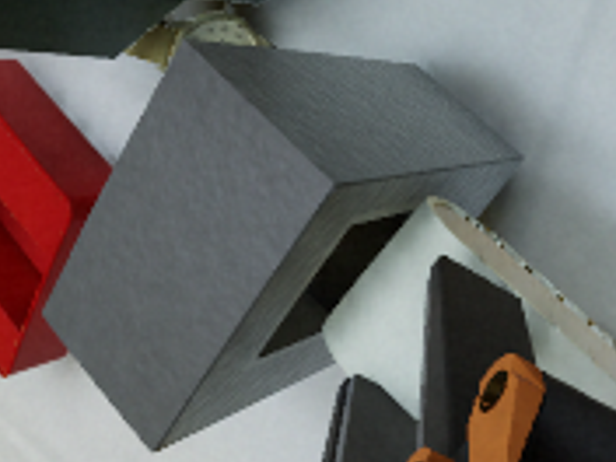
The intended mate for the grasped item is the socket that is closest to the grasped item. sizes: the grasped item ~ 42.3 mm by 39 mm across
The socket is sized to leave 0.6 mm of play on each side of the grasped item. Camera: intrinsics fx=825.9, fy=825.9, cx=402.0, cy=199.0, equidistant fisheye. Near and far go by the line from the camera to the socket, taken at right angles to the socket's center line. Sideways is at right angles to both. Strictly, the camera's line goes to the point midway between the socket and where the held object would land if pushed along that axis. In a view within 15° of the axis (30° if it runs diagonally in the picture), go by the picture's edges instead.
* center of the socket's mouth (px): [344, 281]
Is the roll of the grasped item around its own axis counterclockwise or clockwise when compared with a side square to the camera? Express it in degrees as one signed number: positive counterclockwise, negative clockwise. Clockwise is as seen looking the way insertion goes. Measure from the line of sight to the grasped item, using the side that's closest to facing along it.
16
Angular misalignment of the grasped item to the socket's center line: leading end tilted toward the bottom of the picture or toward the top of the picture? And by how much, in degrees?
down, 1°
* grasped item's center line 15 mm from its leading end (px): [422, 297]
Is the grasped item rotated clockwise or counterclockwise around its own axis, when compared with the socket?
clockwise
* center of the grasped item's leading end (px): [380, 258]
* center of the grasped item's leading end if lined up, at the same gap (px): [344, 281]
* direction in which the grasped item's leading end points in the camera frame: [-0.71, -0.64, 0.28]
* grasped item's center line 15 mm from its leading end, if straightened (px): [422, 298]
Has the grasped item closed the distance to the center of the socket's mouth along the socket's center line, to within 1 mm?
yes
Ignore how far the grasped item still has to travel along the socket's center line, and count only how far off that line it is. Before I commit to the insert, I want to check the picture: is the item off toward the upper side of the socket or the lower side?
It's off toward the upper side in the picture.
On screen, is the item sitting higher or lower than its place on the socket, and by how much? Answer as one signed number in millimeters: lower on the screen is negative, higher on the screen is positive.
+10.5 mm
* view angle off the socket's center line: 75°
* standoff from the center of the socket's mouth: 0.0 mm
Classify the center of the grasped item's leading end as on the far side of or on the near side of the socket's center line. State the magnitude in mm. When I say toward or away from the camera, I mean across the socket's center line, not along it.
Hard to tell from this view: probably between 1.0 mm to the near side and 13.0 mm to the far side. I'd look again from closer, or from another side.
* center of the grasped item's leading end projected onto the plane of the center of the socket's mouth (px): [380, 258]
